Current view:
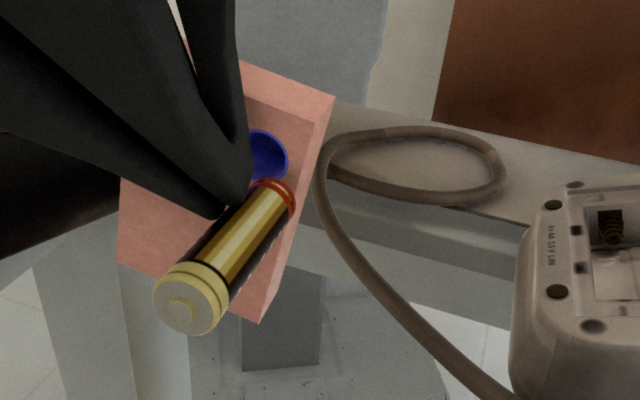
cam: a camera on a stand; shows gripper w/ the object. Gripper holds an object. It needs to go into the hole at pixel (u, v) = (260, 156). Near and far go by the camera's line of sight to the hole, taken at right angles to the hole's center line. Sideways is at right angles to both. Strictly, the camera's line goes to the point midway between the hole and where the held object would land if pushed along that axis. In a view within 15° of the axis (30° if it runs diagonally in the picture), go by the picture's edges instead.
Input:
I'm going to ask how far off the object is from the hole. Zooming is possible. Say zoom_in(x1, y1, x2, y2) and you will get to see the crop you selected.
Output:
zoom_in(120, 50, 410, 340)
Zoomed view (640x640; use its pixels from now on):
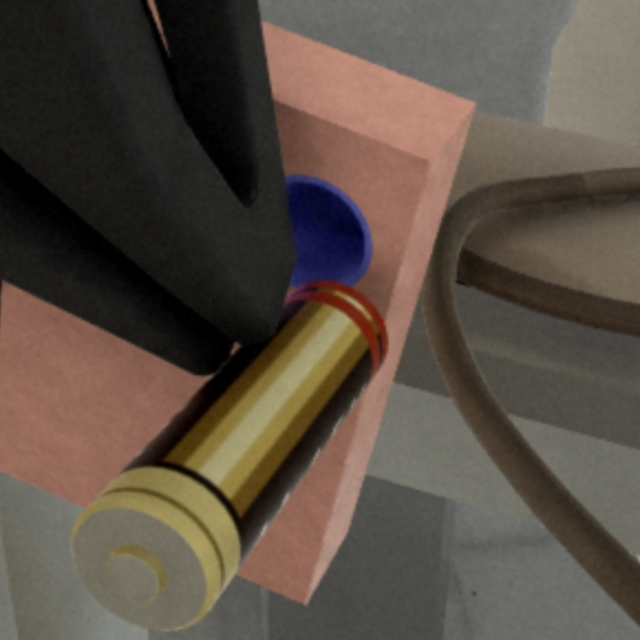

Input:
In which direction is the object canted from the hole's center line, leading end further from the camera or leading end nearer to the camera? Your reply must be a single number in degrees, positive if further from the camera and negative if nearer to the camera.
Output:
4.8

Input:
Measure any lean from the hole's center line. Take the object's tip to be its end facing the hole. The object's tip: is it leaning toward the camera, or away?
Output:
away

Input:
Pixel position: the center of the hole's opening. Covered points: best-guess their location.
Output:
(310, 236)

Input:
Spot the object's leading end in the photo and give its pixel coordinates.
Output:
(335, 331)

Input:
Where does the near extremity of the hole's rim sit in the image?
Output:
(339, 197)

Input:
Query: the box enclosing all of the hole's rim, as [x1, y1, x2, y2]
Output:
[256, 182, 364, 287]

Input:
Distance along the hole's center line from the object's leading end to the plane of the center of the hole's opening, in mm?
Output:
13.2 mm

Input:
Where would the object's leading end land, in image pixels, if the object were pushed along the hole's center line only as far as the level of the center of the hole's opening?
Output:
(372, 279)

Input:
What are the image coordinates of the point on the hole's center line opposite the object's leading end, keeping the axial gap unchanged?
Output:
(267, 284)
